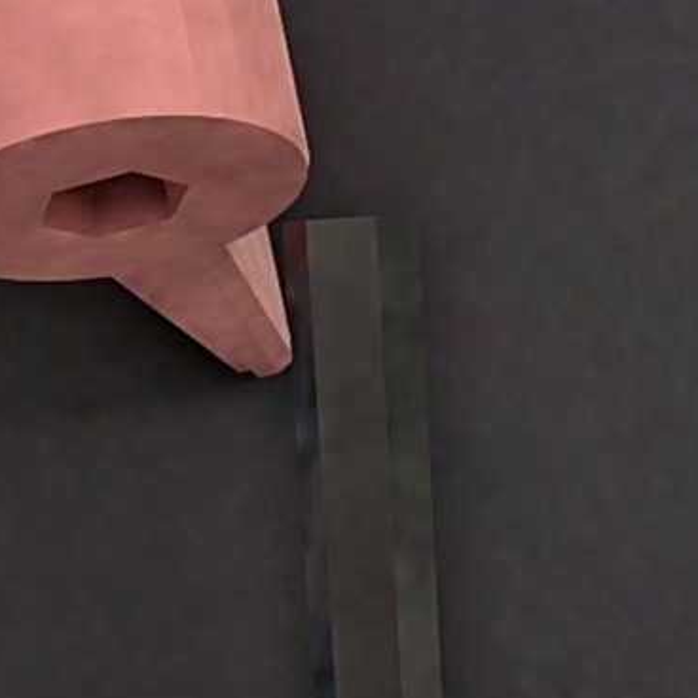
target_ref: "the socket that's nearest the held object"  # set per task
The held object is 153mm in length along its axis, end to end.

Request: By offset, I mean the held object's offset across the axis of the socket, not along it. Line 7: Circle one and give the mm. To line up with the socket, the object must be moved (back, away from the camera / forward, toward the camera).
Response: Back, away from the camera, 2.0 mm
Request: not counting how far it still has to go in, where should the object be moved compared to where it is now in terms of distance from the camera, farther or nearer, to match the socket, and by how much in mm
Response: farther, 2.0 mm
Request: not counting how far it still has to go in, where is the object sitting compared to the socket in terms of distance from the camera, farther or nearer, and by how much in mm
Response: nearer, 2.0 mm
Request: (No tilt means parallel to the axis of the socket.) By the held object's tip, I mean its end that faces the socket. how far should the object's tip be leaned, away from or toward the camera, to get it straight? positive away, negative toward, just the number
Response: +20°
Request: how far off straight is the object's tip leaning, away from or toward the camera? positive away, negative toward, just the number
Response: -20°
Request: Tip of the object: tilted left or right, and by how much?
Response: Right by 8°
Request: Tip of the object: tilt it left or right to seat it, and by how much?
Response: Left by 8°
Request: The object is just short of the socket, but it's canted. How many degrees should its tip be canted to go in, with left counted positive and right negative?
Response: +8°
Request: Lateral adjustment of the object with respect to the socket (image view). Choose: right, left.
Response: Left
